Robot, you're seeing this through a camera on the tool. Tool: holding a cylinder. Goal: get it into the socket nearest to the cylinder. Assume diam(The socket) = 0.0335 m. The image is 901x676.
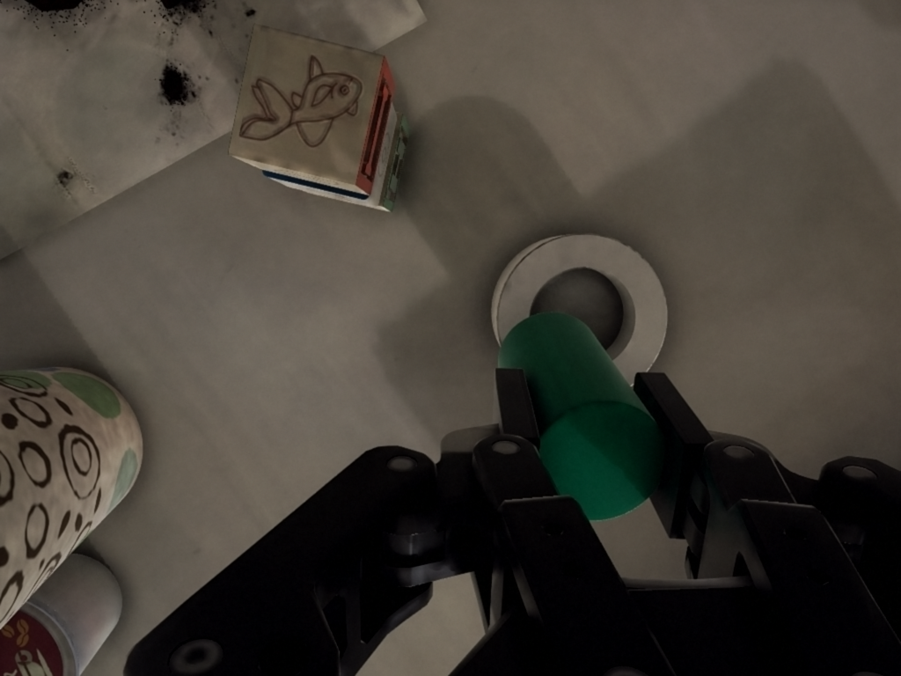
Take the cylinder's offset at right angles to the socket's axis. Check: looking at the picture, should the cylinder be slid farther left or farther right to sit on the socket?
Farther right

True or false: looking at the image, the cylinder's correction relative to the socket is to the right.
True

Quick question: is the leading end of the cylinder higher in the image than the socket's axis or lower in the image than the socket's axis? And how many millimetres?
9.2 mm lower

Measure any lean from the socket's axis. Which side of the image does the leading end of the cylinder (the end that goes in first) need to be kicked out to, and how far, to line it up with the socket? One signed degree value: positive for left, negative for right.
-2°

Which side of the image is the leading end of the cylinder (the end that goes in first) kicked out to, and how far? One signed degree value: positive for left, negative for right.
2°

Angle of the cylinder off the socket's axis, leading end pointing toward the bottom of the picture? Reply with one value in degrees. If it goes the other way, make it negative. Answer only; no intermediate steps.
-13

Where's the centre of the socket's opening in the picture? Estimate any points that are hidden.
[582, 319]

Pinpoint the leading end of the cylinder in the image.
[548, 358]

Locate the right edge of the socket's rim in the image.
[635, 319]

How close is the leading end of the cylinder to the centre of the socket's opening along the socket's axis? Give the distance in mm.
Hard to tell when looking along the axis: about 7 to 31 mm. A side view would help.

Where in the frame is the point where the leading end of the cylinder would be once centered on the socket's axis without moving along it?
[595, 326]

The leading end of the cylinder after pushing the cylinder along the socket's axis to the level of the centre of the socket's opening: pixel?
[539, 348]

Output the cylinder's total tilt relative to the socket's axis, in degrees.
14
